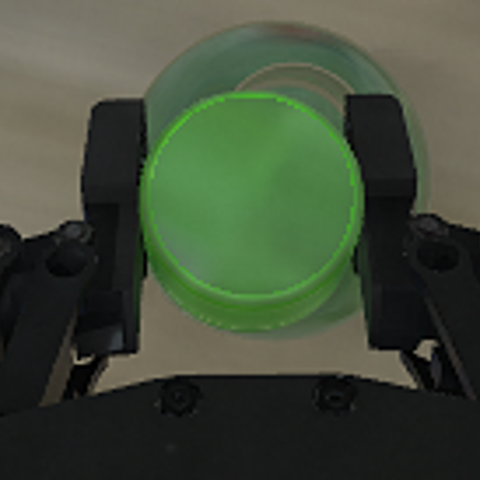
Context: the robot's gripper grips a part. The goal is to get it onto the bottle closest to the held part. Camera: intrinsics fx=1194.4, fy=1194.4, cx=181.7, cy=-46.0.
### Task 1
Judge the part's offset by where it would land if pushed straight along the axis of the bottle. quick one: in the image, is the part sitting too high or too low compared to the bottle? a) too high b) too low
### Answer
b
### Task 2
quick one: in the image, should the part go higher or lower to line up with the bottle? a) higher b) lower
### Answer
a
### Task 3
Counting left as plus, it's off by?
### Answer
7.9 mm
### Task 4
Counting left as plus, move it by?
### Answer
-7.9 mm
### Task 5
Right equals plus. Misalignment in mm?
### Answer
-7.9 mm
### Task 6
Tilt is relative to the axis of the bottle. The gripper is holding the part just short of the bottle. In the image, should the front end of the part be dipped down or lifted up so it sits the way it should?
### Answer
up
